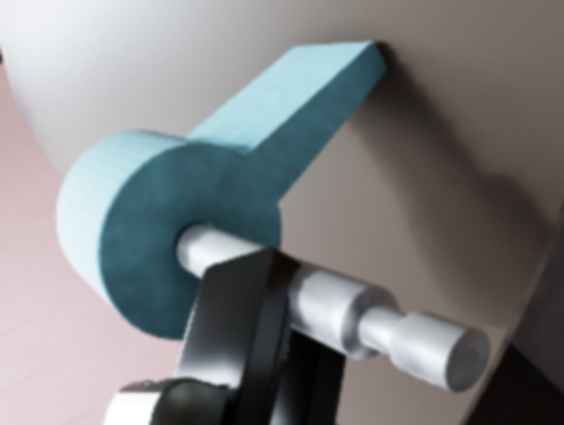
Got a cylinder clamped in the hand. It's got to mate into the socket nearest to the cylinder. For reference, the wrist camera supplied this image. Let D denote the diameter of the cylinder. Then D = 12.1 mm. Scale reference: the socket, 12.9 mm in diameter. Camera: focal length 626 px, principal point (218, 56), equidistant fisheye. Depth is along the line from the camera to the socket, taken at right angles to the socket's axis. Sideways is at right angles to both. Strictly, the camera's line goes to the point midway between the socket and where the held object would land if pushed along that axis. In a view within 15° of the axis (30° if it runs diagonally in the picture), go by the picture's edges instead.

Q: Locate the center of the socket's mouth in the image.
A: (197, 245)
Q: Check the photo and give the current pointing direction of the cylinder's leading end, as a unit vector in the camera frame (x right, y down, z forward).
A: [-0.43, 0.08, 0.90]
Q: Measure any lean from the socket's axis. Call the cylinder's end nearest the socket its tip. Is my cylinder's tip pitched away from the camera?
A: Yes.
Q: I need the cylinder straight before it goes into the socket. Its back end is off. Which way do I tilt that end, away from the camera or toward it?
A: Away from the camera.
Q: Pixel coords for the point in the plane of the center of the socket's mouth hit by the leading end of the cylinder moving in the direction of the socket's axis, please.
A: (195, 246)
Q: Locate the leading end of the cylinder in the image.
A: (199, 248)
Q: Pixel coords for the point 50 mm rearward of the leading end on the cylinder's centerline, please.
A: (315, 300)
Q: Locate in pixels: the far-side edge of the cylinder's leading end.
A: (218, 258)
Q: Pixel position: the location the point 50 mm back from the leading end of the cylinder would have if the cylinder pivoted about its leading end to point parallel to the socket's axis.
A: (326, 312)
